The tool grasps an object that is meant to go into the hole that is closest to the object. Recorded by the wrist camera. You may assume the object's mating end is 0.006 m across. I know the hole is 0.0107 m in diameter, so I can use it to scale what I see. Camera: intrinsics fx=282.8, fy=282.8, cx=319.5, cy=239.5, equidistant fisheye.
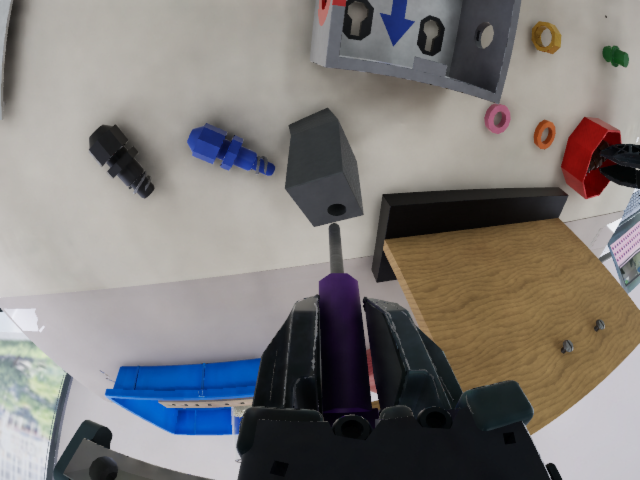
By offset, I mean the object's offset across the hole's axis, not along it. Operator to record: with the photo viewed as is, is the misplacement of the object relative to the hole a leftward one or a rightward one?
Leftward
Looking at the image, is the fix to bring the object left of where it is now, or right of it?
The fix is to bring it right.
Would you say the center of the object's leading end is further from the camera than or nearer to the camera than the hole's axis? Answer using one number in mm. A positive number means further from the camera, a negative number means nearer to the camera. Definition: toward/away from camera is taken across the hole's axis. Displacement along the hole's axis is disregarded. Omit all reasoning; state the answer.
0.0
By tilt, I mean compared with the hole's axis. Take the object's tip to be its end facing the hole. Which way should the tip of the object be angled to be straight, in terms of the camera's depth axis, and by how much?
Toward the camera, 18°
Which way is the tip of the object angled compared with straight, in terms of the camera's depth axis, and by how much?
Away from the camera, 18°
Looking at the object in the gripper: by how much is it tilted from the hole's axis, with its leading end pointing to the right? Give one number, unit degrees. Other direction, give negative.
-1
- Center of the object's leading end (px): (333, 225)
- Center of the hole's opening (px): (336, 209)
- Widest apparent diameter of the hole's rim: 19 px
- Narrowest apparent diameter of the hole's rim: 12 px
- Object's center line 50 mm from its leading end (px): (338, 301)
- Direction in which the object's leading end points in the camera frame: [0.00, -0.64, 0.77]
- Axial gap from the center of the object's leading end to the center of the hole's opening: 10.2 mm
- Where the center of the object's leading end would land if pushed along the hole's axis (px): (333, 210)
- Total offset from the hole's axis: 2.0 mm
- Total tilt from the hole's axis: 18 deg
